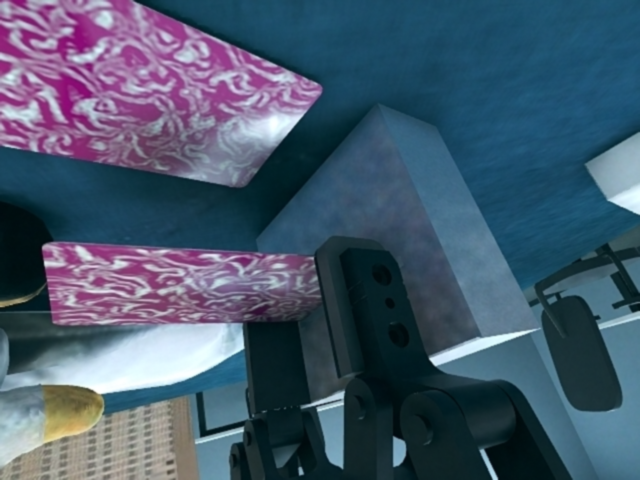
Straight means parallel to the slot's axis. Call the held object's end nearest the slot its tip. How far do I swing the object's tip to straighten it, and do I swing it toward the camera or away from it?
7°, away from the camera
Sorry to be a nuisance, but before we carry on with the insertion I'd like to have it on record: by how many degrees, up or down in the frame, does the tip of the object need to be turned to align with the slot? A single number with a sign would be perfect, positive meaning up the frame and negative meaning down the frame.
+2°
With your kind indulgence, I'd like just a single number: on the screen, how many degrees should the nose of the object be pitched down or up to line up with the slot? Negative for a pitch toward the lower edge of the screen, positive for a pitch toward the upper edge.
+2°
